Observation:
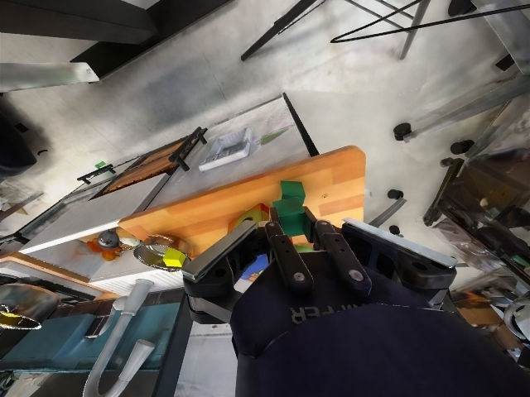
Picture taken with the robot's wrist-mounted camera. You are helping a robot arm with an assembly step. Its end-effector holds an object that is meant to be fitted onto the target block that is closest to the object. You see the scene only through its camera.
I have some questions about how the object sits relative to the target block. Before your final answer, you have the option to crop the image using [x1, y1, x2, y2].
[210, 150, 310, 250]
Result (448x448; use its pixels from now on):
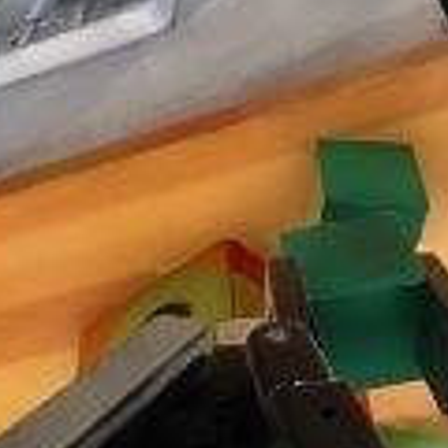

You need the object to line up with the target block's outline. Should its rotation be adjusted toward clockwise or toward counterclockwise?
It should be adjusted toward clockwise.

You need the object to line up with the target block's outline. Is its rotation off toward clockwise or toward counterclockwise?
It's off toward counterclockwise.

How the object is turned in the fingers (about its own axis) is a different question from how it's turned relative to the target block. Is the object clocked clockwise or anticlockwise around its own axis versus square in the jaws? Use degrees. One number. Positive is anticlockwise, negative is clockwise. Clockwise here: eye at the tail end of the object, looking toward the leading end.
9

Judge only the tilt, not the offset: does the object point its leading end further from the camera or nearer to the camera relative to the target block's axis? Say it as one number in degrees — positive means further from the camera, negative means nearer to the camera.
10

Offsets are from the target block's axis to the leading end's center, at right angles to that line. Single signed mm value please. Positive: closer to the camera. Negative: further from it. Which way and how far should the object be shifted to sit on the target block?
-10.5

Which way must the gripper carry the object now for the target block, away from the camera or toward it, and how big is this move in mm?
Away from the camera, 10.5 mm.

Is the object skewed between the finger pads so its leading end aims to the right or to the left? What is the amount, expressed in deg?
2° left
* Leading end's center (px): (341,268)
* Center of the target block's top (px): (367,242)
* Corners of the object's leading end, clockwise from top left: (277,231), (395,210), (401,303), (292,321)
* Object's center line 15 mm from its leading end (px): (353,304)
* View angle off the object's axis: 37°
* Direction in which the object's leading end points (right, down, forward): [-0.08, -0.52, 0.85]
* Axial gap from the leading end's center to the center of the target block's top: 1.87 cm
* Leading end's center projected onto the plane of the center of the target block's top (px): (334,219)
